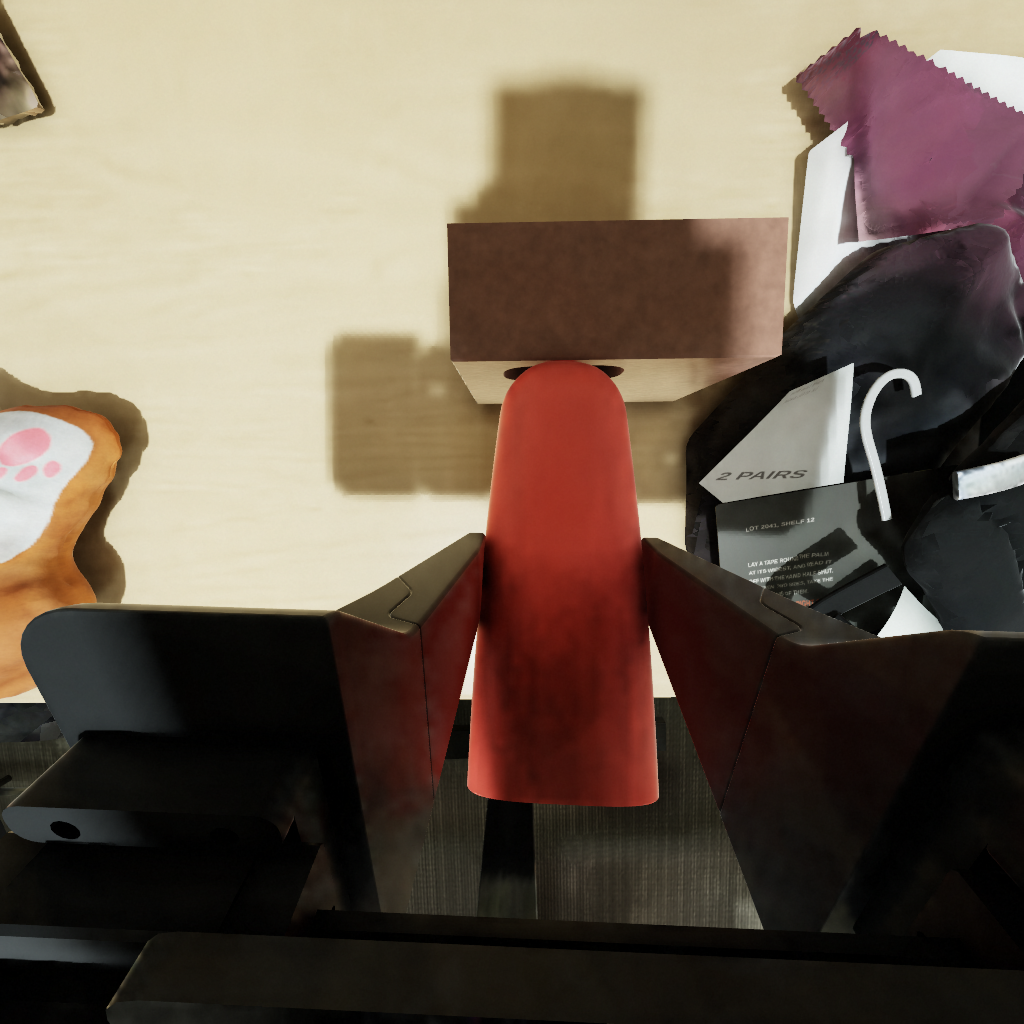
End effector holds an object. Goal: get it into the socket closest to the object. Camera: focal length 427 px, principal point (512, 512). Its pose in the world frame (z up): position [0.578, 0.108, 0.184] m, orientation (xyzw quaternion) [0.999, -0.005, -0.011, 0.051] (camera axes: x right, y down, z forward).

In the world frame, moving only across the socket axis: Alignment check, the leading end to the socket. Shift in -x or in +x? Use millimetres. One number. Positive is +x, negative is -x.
+1.0
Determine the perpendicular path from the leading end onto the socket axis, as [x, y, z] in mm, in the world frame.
[1.0, 0.0, -9.7]
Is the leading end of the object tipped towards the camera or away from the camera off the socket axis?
away
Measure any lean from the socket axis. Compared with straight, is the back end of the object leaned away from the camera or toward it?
Toward the camera
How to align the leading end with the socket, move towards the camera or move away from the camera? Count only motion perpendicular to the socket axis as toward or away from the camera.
away
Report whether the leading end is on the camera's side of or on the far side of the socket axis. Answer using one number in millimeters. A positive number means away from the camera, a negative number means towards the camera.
-9.7
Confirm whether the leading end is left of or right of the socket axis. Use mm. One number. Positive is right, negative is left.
-0.1
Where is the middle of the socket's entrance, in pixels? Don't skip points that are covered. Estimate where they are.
(562, 373)
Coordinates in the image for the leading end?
(562, 371)
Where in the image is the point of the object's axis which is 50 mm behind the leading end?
(561, 543)
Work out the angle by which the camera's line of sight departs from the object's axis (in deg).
57 degrees
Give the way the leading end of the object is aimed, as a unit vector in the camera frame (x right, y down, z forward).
[0.03, -0.97, 0.25]
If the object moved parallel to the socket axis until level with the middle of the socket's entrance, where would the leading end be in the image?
(562, 366)
